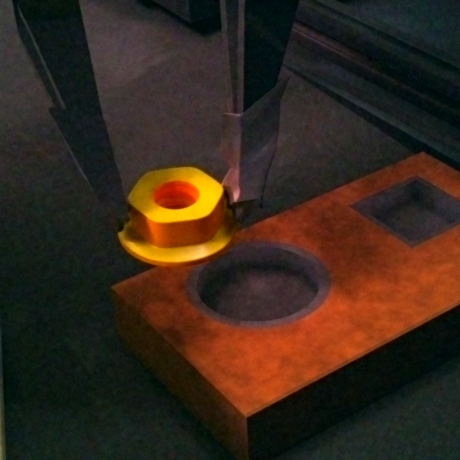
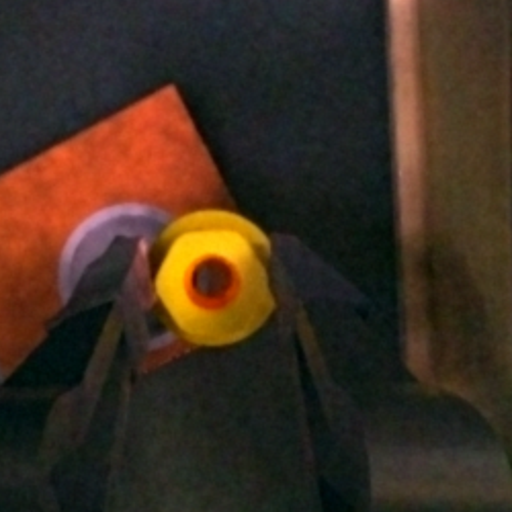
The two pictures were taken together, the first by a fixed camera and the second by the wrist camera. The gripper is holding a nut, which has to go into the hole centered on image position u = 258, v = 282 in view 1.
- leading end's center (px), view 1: [178, 229]
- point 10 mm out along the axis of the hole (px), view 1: [257, 255]
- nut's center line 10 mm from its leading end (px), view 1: [176, 201]
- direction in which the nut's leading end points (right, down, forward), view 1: [0.01, 0.78, 0.63]
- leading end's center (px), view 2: [212, 276]
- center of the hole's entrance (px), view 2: [132, 278]
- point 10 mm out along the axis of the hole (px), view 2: [128, 285]
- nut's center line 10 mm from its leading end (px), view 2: [211, 281]
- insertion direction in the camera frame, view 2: [0.07, -0.09, 0.99]
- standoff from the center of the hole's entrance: 26.6 mm
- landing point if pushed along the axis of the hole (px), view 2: [211, 260]
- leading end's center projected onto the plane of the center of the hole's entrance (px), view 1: [184, 302]

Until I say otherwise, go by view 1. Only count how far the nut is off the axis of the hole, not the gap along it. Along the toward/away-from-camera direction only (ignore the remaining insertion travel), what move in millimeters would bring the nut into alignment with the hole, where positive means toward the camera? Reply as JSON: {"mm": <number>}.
{"mm": -7.7}

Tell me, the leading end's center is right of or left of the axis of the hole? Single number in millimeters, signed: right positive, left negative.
-22.9

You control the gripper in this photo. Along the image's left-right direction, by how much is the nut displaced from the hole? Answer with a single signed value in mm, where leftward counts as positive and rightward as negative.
+22.9 mm

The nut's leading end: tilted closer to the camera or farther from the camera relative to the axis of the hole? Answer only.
farther

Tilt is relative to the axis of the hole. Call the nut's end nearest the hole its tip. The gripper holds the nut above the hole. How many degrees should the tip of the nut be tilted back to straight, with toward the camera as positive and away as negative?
+4.7°
